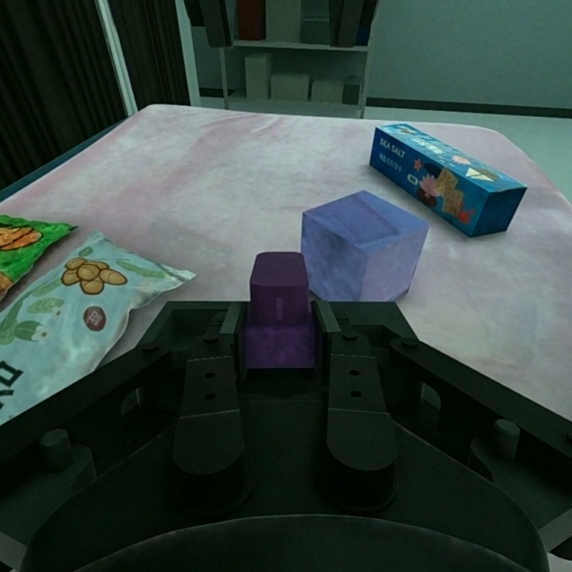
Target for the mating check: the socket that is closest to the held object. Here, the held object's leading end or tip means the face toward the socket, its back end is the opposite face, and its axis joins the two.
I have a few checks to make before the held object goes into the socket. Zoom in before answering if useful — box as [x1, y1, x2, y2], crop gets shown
[210, 210, 440, 440]
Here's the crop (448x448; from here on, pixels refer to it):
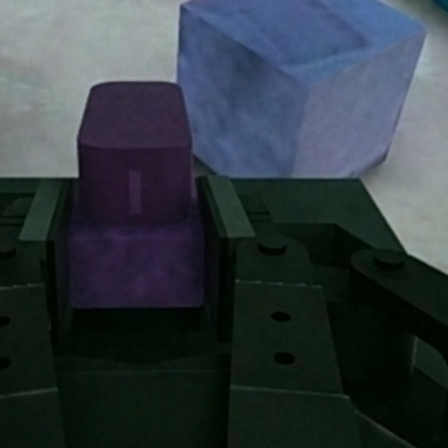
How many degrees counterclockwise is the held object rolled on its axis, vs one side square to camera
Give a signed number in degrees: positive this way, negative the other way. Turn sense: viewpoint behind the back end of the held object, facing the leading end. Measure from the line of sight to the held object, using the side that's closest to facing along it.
-0.7
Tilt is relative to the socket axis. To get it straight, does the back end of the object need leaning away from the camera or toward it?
Toward the camera
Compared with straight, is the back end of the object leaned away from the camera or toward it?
Away from the camera
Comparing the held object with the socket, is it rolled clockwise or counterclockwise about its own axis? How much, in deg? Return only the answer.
counterclockwise, 0.7 degrees
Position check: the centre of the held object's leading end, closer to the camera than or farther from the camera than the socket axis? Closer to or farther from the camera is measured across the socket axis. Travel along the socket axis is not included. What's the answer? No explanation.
closer
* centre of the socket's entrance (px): (136, 250)
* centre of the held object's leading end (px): (137, 241)
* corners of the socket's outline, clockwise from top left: (83, 193), (192, 193), (209, 331), (56, 330)
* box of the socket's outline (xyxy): [56, 193, 209, 331]
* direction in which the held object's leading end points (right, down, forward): [0.01, 0.94, 0.34]
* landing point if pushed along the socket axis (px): (137, 254)
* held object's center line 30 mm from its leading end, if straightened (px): (136, 137)
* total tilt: 3.6 degrees
